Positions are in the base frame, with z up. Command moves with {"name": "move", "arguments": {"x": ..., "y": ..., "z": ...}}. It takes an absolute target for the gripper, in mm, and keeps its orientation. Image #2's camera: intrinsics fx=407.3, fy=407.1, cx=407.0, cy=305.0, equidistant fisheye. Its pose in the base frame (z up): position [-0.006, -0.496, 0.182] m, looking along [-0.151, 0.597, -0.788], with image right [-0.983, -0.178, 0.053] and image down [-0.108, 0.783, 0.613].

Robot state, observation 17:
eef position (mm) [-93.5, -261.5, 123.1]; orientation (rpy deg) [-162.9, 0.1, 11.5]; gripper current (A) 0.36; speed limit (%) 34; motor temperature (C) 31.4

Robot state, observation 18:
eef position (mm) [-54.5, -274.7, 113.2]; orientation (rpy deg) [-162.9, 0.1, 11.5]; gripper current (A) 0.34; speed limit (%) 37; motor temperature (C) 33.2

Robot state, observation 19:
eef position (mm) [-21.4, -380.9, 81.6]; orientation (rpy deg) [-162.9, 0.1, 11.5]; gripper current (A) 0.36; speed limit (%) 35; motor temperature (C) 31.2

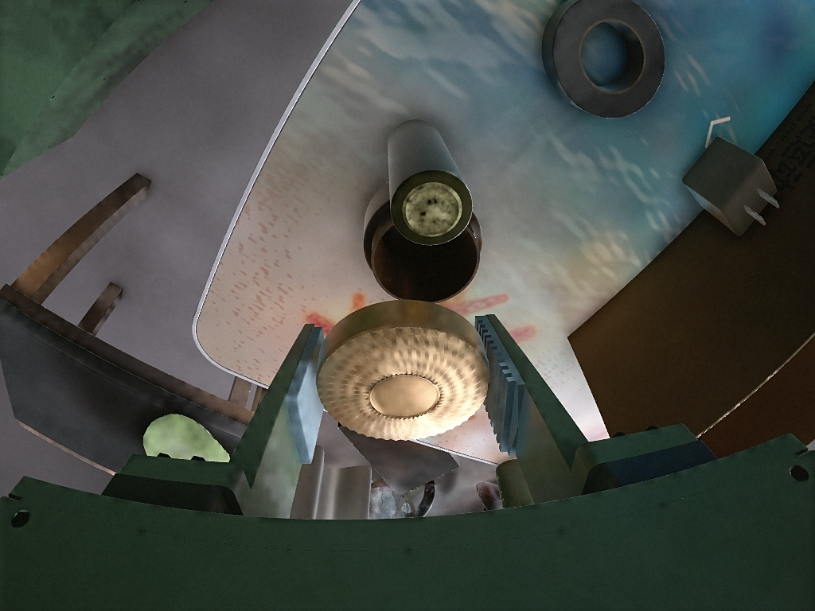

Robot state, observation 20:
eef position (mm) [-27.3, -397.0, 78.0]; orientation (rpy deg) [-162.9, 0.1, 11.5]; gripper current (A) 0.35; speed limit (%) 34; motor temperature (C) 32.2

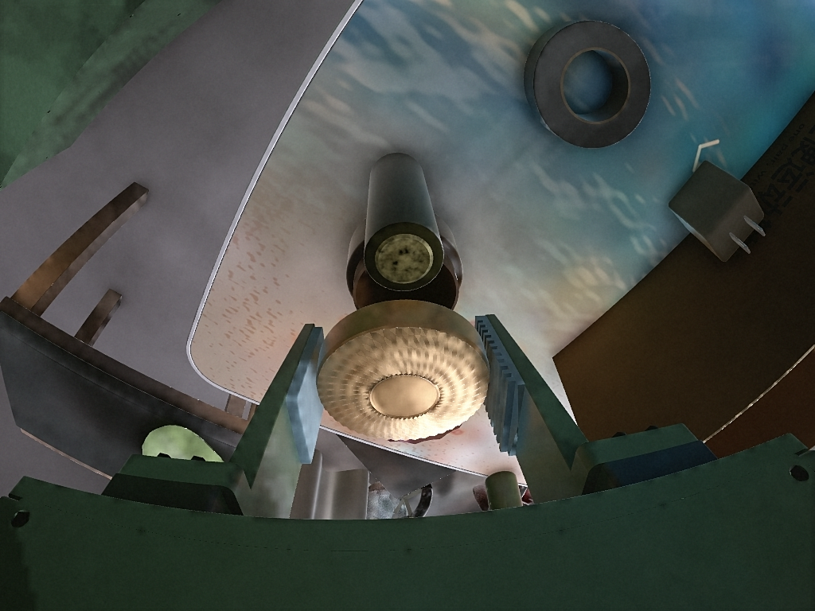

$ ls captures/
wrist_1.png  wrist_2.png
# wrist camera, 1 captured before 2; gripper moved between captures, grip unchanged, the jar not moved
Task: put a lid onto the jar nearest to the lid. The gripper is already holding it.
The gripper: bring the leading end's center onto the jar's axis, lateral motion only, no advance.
{"name": "move", "arguments": {"x": -32.4, "y": -389.8, "z": 78.0}}
